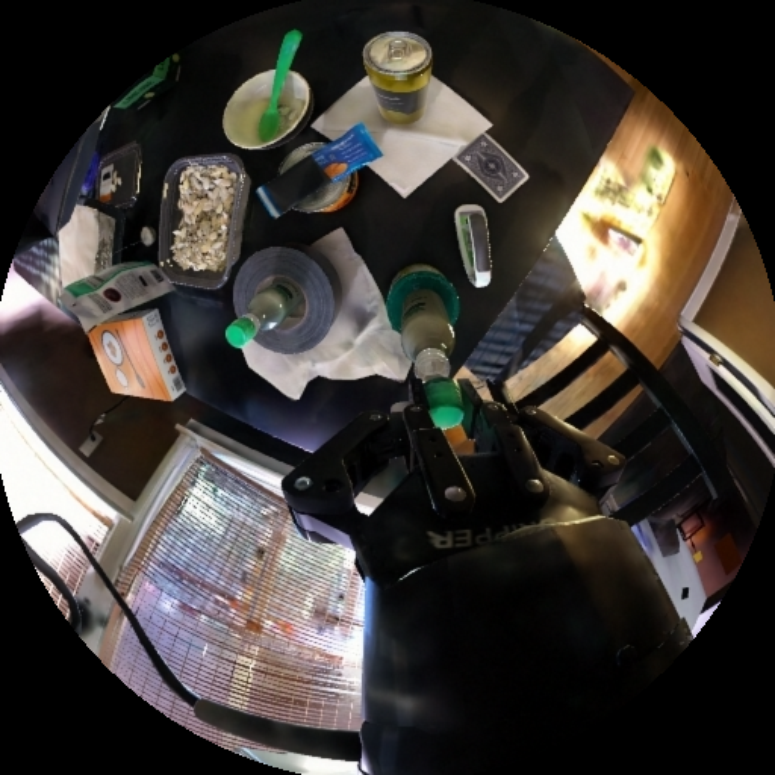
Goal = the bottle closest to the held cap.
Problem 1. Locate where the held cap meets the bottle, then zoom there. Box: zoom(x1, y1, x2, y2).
zoom(380, 300, 540, 460)
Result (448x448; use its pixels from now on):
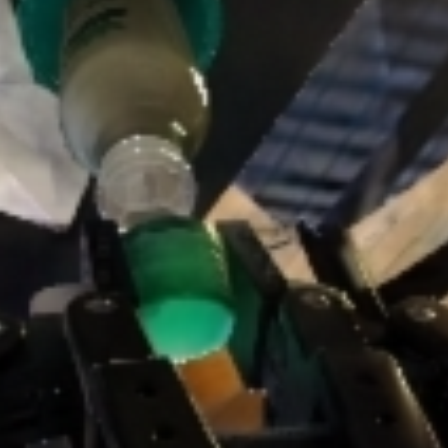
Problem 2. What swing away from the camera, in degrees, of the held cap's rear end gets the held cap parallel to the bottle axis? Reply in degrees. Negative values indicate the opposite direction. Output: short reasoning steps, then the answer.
If it were straight, the held cap would be seen about 36° from end-on
It's seen about 51° from end-on
Its rear end leans 51 - 36 = 15° further from the camera, so its leading end points nearer to the camera
So: -15
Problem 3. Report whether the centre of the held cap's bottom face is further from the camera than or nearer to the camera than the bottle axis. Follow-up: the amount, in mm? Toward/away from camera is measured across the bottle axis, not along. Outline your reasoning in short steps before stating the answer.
Leading end at (166, 253), bottle at (151, 237)
Gap along the axis ≈ 9.6 mm
Pushed straight on, it lands at (162, 229)
Its miss has a component of 6.2 px nearer to the camera
Scale that way ≈ 3.55 px/mm
Offset = 6.2 / 3.55 = 1.7 mm
So: Nearer, 1.7 mm
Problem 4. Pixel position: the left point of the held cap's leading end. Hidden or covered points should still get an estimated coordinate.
(110, 261)
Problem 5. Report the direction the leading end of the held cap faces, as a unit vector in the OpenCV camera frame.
[0.00, -0.76, 0.65]
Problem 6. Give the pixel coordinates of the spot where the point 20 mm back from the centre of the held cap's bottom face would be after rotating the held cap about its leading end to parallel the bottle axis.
(175, 312)
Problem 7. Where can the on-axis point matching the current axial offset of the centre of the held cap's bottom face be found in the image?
(154, 261)
